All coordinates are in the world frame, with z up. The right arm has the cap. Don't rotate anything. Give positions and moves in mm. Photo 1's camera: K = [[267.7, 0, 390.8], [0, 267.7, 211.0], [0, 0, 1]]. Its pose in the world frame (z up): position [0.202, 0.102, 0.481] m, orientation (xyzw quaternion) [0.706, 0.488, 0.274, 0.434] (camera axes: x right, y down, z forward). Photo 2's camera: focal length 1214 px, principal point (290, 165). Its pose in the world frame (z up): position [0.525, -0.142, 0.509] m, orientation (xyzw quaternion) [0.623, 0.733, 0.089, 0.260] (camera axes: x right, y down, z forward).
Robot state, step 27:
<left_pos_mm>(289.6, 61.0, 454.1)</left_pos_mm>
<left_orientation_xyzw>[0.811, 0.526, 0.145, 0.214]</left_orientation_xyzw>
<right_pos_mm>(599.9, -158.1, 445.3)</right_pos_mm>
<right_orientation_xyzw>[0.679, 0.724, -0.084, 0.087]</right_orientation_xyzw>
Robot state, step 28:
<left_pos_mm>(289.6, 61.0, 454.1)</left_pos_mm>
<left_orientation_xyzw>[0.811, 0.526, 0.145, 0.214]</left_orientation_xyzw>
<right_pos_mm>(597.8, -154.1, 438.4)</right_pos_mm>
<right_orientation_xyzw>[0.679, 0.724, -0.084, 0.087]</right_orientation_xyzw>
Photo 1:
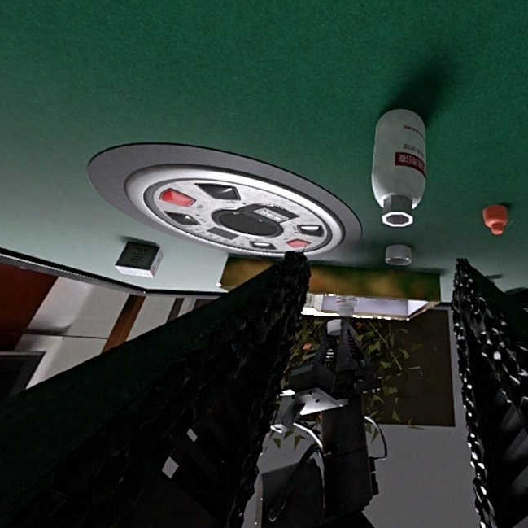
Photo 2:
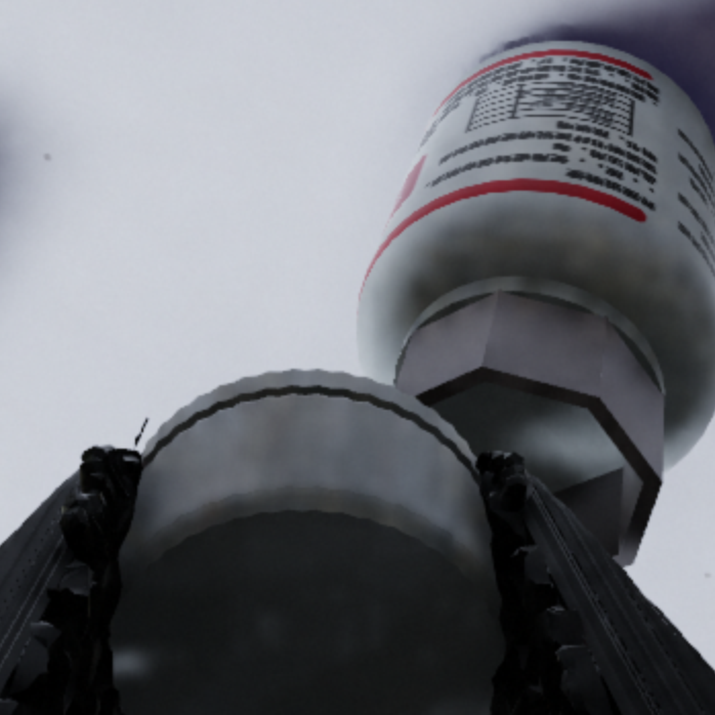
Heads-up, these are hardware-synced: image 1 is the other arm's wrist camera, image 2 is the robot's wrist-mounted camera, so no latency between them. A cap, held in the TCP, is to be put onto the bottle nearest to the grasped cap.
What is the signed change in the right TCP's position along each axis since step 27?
(-2.1, 4.0, -6.9)
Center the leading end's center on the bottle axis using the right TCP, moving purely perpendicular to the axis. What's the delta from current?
(-1.4, 15.3, 0.0)
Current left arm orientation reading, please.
[0.811, 0.526, 0.145, 0.214]
